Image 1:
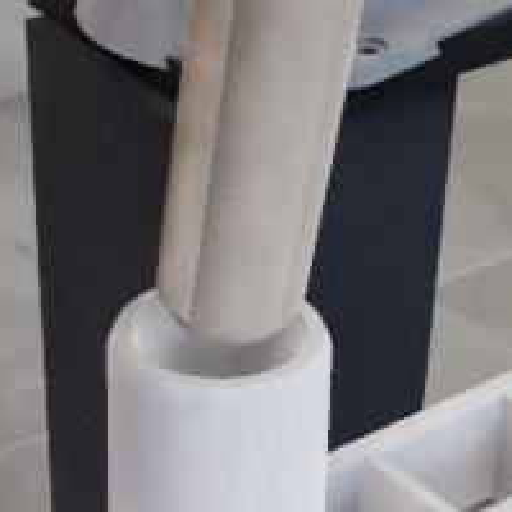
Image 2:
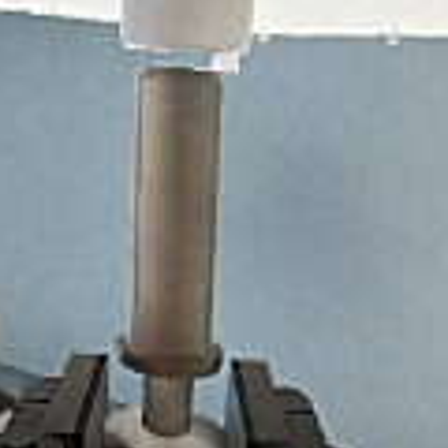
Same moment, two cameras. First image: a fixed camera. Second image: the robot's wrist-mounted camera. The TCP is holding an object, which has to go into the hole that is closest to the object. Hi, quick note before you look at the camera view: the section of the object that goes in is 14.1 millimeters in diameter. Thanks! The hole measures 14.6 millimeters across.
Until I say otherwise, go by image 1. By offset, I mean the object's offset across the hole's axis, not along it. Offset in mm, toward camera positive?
1 mm
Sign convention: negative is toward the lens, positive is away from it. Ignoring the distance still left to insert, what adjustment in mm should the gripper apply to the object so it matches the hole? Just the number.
1
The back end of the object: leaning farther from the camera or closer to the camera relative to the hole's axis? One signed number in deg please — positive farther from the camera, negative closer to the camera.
-1
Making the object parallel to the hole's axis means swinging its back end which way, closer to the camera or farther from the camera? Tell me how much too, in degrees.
farther, 1°
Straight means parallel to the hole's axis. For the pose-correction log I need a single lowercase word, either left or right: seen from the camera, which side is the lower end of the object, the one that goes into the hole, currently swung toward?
left
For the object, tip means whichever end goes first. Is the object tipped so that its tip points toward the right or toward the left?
Its tip points toward the left.
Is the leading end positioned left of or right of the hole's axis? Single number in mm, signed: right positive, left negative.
0
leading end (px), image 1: (222, 312)
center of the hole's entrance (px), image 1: (219, 329)
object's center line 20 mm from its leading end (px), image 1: (253, 103)
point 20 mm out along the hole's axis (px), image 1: (223, 121)
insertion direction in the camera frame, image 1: [0.01, 0.78, 0.63]
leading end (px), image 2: (180, 64)
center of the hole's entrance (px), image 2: (185, 50)
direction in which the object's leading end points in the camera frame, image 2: [0.07, -0.95, -0.31]
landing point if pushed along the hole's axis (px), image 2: (181, 49)
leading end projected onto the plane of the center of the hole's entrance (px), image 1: (222, 333)
